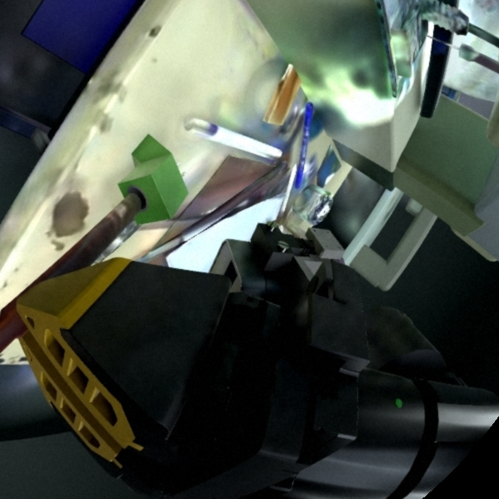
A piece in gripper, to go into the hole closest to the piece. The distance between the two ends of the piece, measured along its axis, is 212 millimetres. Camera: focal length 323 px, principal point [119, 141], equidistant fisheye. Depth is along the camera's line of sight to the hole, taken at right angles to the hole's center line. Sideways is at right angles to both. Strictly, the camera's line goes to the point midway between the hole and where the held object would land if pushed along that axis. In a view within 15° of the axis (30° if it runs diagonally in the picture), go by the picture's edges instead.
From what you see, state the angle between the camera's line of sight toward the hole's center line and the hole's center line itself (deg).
39 deg
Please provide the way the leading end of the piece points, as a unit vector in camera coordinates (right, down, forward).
[0.43, -0.24, 0.87]
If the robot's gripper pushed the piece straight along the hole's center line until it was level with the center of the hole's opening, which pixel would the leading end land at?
[138, 198]
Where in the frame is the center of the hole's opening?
[137, 198]
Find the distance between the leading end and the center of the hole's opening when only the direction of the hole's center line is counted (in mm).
2 mm
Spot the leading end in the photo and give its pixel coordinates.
[136, 200]
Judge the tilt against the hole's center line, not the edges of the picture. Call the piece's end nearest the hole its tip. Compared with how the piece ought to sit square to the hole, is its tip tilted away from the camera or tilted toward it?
Away from the camera
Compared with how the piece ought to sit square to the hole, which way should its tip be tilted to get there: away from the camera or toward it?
Toward it
